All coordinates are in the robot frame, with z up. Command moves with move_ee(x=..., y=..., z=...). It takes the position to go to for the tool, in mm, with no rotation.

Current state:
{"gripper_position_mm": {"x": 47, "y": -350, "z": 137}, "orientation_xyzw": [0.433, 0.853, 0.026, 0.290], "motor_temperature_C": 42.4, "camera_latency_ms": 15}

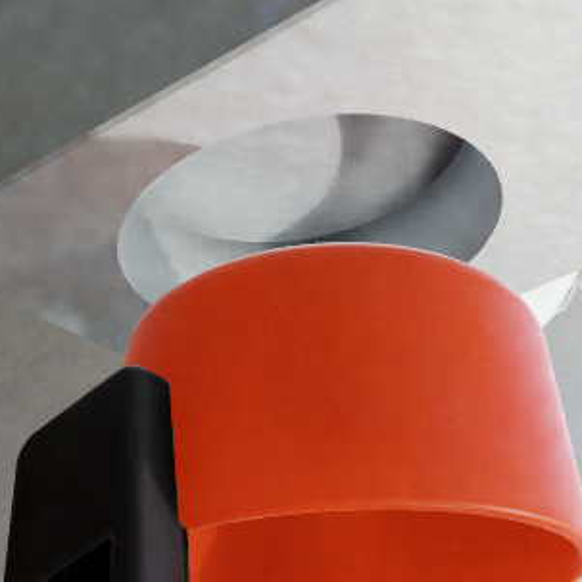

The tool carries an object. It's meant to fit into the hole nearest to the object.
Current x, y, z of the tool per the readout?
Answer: {"x": 47, "y": -350, "z": 137}
